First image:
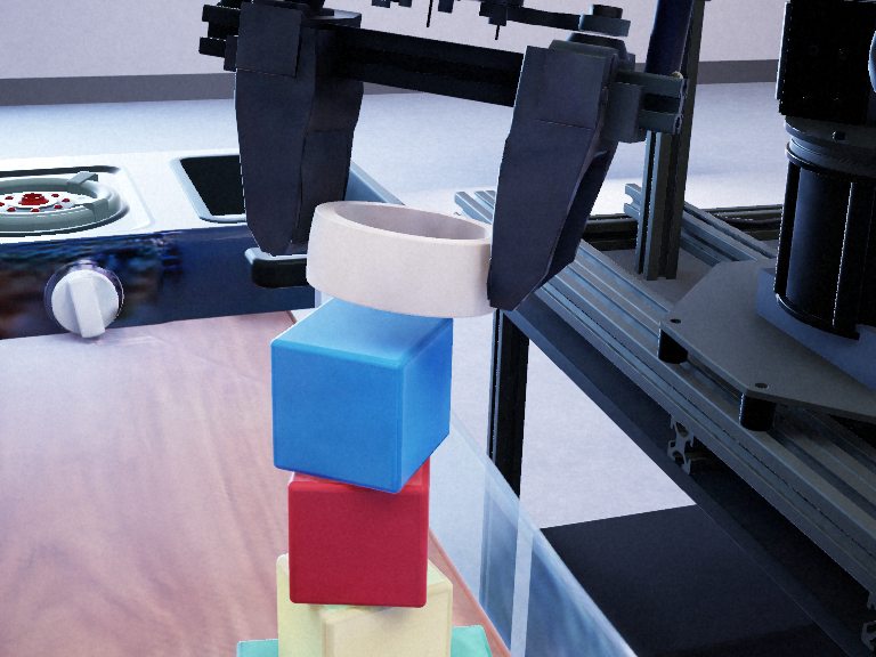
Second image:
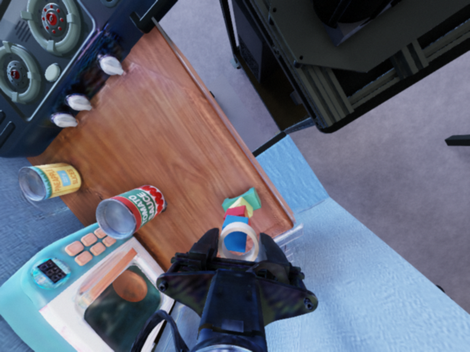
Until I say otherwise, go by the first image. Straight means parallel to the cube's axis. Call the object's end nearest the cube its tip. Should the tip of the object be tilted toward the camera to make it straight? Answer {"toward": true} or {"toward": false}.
{"toward": false}

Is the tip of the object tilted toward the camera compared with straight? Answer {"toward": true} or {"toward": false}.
{"toward": true}

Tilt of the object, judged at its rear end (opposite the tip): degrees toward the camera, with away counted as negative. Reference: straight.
-7°

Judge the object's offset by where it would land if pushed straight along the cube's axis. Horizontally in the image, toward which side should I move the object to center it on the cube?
The left.

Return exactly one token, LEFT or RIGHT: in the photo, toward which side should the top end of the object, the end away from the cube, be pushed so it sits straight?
LEFT

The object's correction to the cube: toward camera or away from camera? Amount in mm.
Toward camera, 2.4 mm.
